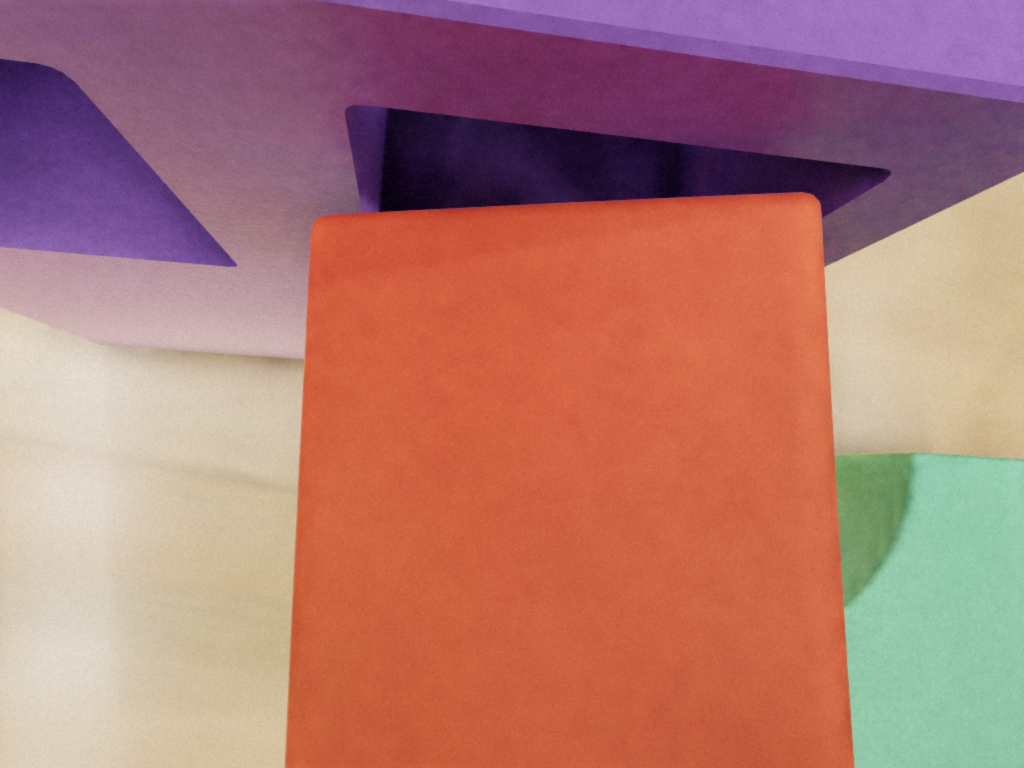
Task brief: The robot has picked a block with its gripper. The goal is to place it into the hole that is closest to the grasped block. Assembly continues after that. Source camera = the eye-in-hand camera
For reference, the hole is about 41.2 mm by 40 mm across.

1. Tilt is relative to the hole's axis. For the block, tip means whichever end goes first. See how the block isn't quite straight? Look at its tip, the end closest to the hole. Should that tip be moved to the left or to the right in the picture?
Right

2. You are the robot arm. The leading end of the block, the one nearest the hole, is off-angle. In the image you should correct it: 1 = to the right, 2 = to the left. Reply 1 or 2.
1

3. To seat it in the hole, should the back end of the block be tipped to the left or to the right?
left
